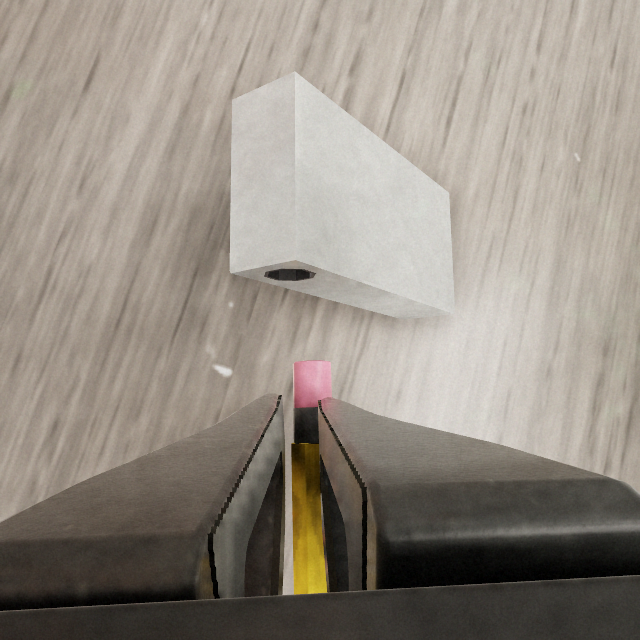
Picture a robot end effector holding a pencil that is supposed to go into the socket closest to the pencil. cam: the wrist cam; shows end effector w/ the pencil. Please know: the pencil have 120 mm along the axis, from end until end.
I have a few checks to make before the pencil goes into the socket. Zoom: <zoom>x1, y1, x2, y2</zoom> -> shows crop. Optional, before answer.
<zoom>160, 140, 500, 480</zoom>
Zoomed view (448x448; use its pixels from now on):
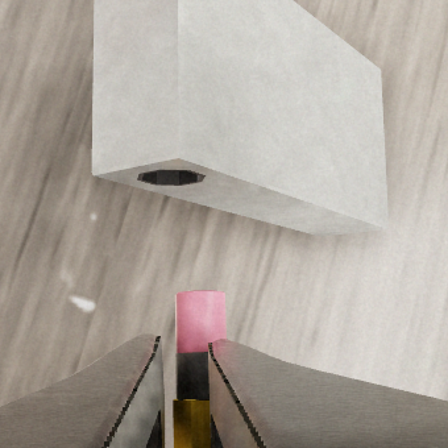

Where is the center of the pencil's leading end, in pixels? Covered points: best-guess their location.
(199, 292)

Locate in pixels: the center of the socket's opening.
(171, 177)

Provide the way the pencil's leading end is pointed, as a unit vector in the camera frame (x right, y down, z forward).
[-0.03, -0.98, 0.17]

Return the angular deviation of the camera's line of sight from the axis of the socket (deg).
76

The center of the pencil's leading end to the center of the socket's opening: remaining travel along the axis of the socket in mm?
16.3 mm

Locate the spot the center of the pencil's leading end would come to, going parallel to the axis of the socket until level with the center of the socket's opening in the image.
(198, 189)

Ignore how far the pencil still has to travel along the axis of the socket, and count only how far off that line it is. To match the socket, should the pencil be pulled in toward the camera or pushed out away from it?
Pulled in

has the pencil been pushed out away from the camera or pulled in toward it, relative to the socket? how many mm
pushed out away from the camera, 7.9 mm

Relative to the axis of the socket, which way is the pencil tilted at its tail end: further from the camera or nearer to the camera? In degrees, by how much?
1 degree nearer

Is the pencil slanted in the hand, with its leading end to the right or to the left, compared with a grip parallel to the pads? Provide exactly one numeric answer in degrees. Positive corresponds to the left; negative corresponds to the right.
0
